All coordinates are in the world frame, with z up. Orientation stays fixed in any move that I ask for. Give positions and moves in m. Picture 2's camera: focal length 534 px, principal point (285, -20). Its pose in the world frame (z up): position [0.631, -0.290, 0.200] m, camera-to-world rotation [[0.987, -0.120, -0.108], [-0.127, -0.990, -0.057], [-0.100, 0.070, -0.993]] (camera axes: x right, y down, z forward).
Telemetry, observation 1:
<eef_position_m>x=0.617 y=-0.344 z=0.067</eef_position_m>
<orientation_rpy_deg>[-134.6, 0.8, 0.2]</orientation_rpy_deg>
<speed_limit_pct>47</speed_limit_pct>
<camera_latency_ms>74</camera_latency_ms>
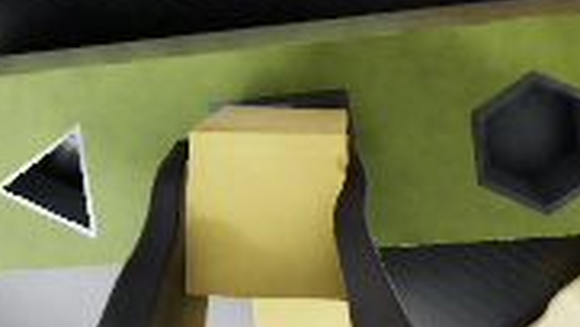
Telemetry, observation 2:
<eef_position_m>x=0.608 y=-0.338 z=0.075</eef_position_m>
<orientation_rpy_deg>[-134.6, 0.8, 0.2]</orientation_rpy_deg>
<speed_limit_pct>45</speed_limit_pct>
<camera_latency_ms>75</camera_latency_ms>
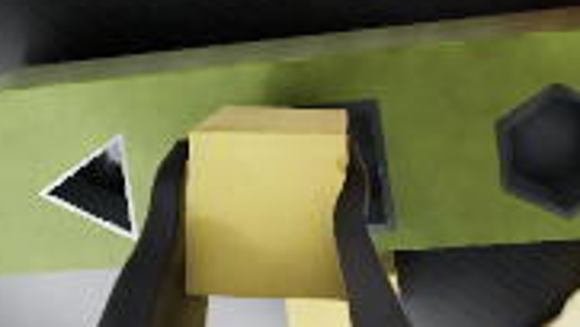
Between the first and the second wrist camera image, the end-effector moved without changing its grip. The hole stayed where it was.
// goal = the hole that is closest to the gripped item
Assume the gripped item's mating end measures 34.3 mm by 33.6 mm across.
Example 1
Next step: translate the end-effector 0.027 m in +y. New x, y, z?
x=0.608 y=-0.311 z=0.075
